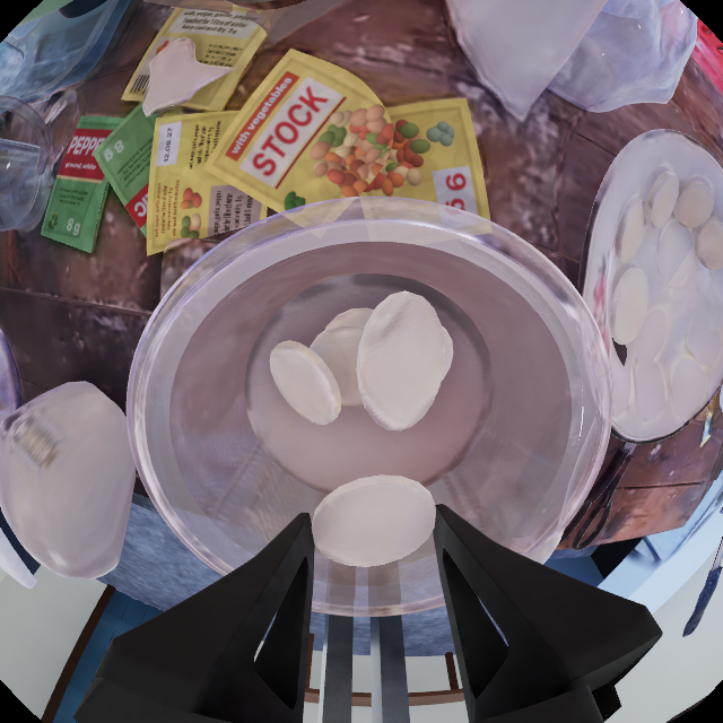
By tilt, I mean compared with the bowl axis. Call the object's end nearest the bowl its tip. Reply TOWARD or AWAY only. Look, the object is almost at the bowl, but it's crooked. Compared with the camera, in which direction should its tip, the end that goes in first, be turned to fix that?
TOWARD
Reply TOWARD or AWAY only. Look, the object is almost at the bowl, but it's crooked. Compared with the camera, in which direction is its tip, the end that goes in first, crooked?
AWAY
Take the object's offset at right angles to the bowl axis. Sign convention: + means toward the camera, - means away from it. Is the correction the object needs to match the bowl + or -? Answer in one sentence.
The correction is +.
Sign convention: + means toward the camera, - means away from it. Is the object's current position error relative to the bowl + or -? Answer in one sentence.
The error is -.
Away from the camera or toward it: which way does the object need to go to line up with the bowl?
toward
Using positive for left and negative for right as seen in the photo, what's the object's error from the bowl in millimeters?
+1.3 mm
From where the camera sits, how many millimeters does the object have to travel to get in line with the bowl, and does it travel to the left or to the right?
1.3 mm, to the right
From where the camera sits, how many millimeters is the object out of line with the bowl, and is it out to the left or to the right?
1.3 mm, to the left
